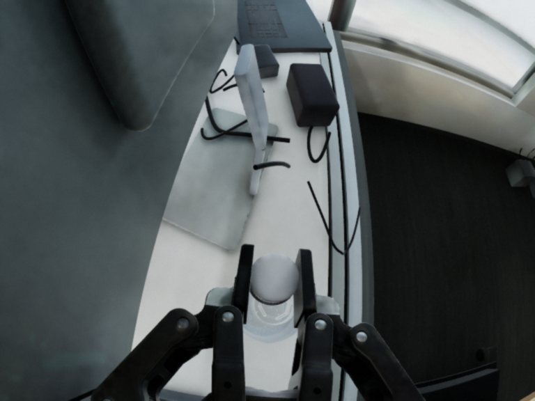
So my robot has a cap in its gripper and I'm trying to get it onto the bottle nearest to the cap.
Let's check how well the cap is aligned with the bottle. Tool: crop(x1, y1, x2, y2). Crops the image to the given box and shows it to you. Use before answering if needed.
crop(200, 210, 320, 330)
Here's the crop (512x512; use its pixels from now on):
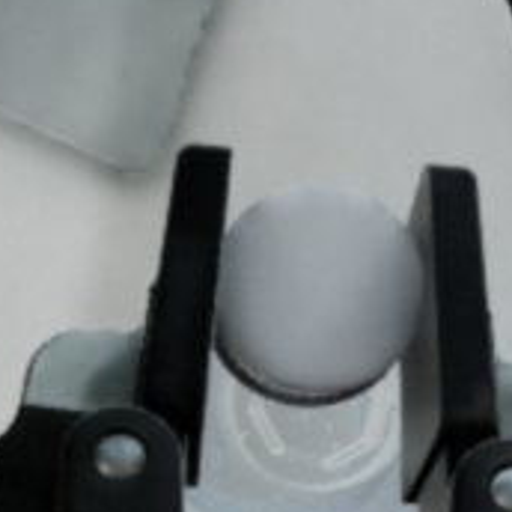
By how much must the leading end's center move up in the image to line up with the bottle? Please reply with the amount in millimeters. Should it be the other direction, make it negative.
-12.1
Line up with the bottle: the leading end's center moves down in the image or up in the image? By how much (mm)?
12.1 mm down
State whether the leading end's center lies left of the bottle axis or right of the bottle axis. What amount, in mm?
4.5 mm left
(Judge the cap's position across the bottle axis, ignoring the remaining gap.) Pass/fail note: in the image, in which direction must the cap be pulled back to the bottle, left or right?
Right
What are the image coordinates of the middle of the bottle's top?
(323, 401)
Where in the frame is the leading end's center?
(308, 303)
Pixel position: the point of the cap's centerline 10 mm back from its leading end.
(315, 293)
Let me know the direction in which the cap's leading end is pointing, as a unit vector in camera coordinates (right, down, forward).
[-0.07, 0.42, 0.90]
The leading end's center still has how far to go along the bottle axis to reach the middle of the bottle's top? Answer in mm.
Can't tell exactly from nearly end-on: about 21 to 39 mm. A side view would settle it.
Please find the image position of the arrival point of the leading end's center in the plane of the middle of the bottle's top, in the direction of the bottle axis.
(293, 323)
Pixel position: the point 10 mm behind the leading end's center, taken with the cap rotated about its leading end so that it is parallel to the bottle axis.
(315, 293)
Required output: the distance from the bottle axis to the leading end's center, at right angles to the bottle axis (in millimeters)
12.9
